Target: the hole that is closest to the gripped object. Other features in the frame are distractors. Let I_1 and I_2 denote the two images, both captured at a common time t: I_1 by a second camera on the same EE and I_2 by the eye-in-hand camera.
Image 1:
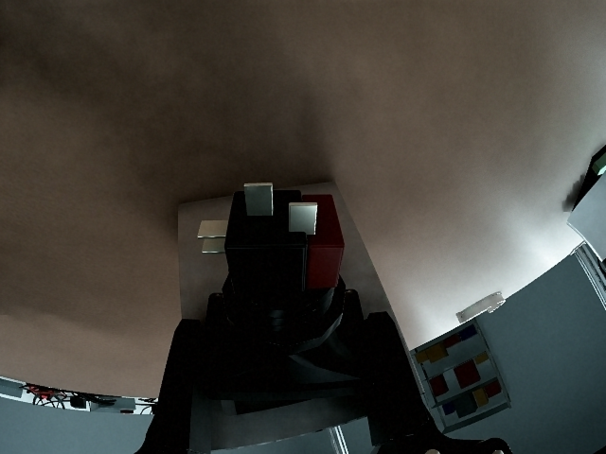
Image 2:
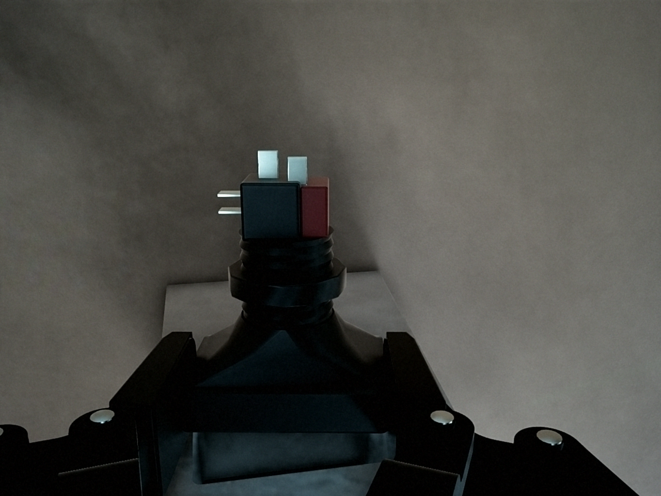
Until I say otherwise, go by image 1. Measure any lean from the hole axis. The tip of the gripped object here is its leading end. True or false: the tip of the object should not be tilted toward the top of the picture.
False
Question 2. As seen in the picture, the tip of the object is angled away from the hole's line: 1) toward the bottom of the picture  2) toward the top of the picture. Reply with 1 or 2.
1
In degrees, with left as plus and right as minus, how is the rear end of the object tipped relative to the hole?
+2.2°
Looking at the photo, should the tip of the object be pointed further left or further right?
It should be pointed further left.
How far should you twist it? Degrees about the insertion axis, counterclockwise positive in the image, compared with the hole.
+11.4
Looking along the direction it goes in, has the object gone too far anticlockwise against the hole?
No
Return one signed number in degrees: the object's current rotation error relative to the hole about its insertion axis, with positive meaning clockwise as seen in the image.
11.4
